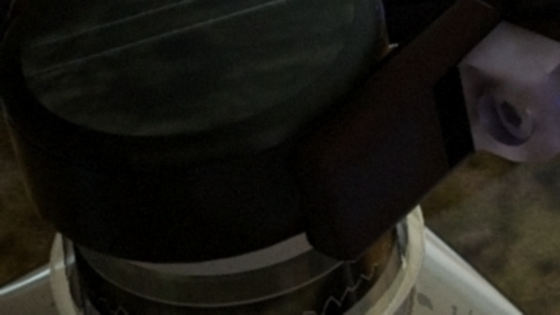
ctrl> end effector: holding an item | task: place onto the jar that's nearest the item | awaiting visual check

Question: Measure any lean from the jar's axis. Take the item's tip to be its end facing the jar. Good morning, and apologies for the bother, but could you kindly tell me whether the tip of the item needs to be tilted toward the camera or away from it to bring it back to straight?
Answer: Away
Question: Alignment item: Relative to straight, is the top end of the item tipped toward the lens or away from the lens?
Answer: The top end is tipped 3° away from the lens.
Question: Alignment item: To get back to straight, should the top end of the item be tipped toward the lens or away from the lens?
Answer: The top end should be tipped 3° toward the lens.
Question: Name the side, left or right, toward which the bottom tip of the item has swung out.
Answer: right
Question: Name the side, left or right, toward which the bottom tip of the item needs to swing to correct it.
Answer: left
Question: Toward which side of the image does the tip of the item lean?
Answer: Right
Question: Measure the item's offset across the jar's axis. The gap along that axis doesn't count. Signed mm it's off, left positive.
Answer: 1.2 mm
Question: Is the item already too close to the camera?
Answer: No
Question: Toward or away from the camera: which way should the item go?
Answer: Toward the camera
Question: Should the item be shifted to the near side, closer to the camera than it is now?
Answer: Yes
